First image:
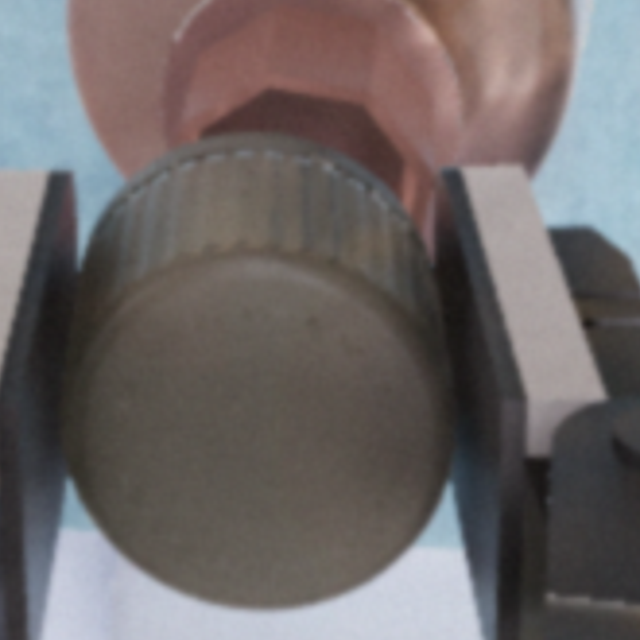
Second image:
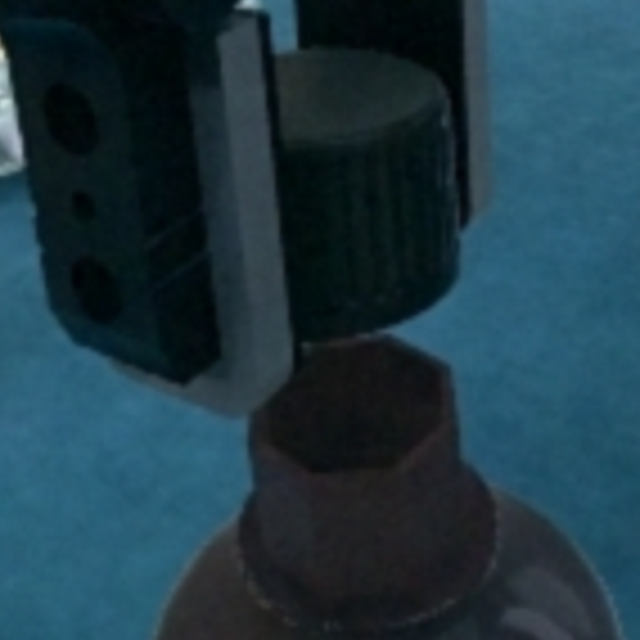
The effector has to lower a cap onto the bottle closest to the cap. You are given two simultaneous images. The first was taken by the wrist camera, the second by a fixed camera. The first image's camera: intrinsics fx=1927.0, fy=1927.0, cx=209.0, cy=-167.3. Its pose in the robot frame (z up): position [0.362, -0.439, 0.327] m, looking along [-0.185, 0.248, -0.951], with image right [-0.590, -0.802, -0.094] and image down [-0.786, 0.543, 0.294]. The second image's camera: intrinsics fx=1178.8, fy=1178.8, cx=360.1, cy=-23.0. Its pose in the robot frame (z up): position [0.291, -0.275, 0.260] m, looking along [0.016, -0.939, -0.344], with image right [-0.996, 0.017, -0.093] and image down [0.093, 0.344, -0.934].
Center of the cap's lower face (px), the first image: x=257, y=305
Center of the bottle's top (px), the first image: x=297, y=197
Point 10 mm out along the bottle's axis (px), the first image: x=291, y=252
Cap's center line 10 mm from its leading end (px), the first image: x=257, y=370
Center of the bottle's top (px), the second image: x=351, y=402
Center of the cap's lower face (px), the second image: x=318, y=263
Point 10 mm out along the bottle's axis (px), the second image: x=342, y=329
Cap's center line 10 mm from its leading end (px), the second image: x=309, y=178
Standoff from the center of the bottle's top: 19.7 mm
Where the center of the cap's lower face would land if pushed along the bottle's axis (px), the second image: x=336, y=412
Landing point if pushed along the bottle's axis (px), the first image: x=272, y=191
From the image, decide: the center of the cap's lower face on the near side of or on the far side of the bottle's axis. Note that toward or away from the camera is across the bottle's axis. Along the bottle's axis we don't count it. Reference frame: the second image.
Near side
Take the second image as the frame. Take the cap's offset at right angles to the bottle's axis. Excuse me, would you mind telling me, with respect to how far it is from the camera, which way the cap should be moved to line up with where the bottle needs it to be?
Farther from the camera
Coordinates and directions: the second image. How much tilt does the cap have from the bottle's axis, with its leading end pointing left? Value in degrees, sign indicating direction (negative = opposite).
1
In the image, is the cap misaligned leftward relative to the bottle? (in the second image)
Yes
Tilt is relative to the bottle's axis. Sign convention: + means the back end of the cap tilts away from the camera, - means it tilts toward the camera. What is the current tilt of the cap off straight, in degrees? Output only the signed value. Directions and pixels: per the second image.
+4
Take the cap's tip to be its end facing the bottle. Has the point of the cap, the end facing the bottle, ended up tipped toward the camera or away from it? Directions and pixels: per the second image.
Toward the camera
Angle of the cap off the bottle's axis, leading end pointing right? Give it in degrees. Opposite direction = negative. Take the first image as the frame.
-4
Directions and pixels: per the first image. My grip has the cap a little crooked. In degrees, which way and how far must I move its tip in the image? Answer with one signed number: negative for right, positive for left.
-4°
